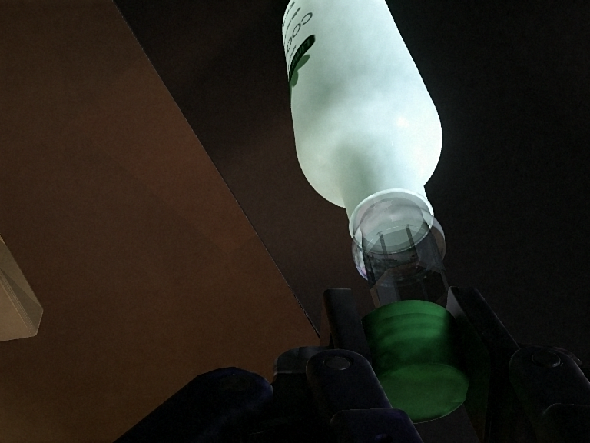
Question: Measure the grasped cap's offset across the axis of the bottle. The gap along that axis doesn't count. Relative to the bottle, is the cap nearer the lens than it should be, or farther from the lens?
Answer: Nearer

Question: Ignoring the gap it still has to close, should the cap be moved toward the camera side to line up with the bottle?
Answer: No

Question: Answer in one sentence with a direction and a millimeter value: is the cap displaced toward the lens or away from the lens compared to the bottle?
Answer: It is displaced 2.7 mm toward the lens.

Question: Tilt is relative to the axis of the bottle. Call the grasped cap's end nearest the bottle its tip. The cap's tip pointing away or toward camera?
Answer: toward

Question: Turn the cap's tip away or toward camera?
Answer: away

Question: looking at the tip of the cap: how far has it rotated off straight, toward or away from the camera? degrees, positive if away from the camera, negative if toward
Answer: -3°

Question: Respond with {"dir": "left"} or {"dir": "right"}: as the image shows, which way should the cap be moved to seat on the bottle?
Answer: {"dir": "right"}

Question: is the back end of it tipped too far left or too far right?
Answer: left

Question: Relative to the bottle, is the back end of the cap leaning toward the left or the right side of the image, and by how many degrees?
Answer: Toward the left side, 3 degrees

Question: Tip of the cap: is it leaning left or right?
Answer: Right.
